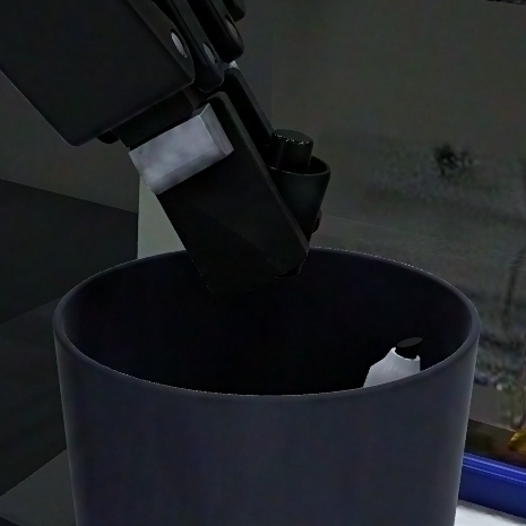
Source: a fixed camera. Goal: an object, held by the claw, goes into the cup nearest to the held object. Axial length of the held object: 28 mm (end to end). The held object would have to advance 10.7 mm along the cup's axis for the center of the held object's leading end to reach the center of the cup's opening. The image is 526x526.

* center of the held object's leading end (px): [262, 263]
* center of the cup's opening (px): [265, 312]
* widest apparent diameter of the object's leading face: 78 px
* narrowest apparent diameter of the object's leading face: 25 px
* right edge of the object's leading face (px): [300, 271]
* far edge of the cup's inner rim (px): [266, 245]
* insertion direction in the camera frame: [0.00, 0.94, 0.33]
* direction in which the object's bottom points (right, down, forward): [-0.21, 0.92, 0.33]
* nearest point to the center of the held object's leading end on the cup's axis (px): [266, 263]
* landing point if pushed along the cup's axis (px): [262, 311]

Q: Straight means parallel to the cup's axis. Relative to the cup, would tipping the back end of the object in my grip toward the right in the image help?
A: No

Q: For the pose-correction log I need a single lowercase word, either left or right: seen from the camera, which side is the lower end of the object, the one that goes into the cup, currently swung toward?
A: left

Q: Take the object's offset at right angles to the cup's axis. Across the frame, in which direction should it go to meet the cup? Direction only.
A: right

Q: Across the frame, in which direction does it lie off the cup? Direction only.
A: left
